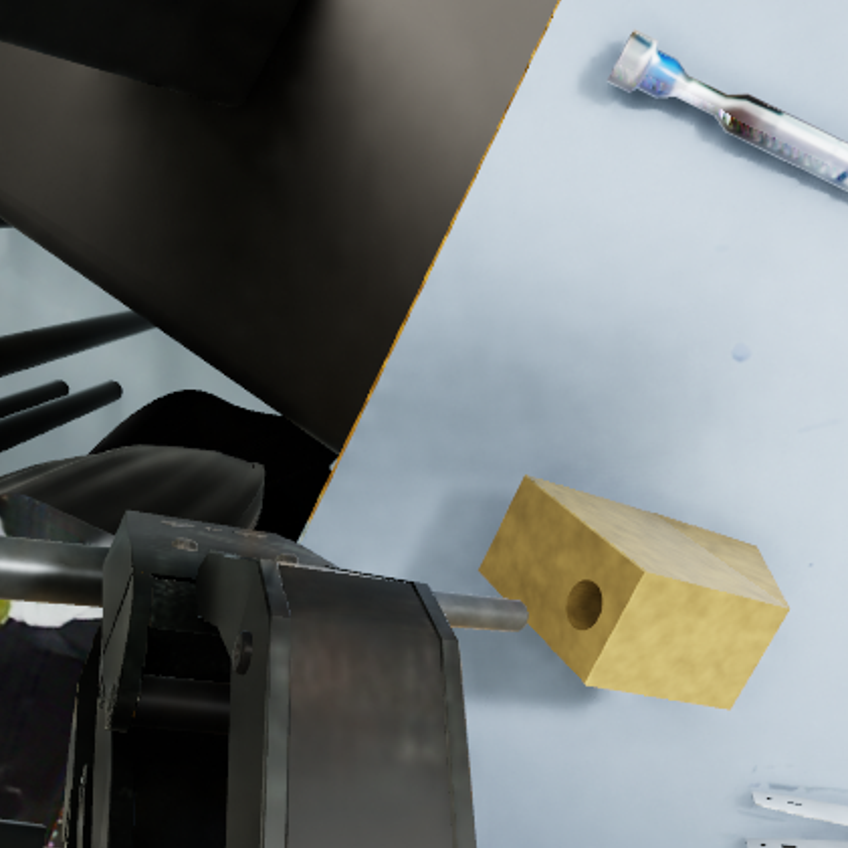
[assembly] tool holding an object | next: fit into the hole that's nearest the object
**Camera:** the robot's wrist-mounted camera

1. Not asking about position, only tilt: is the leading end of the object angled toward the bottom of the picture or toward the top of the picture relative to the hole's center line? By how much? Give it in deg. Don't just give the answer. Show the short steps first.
Leading end at [520, 616]
50 mm back along its center line: [295, 595]
If it were straight, that would be at [307, 571]
The difference has a component of 26.2 px toward the bottom of the picture
At about 5.53 px/mm, that's 26.2 / 5.53 = 4.7 mm
Its rear end leans asin(4.7 / 50) = 5° that way, so its leading end points toward the top of the picture
Answer: 5 degrees up
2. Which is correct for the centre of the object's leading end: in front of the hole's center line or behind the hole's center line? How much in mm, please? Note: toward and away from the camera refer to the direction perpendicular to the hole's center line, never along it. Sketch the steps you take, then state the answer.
Leading end at [520, 616], hole at [584, 604]
Gap along the axis ≈ 17.2 mm
Pushed straight in, it lands at [582, 629]
Its miss has a component of 3.3 px toward the viewer
Scale that way ≈ 3.28 px/mm
Offset = 3.3 / 3.28 = 1.0 mm
Answer: 1.0 mm in front
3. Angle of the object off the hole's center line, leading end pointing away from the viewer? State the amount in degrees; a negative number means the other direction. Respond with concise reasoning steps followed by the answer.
Leading end at [520, 616]
50 mm back along its center line: [295, 595]
If it were straight, that would be at [307, 571]
The difference has a component of 8.3 px away from the viewer
At about 2.41 px/mm, that's 8.3 / 2.41 = 3.4 mm
Its rear end leans asin(3.4 / 50) = 4° that way, so its leading end points toward the viewer
Answer: -4
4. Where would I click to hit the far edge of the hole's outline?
[566, 601]
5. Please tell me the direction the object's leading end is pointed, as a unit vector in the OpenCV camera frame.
[0.90, 0.14, 0.41]
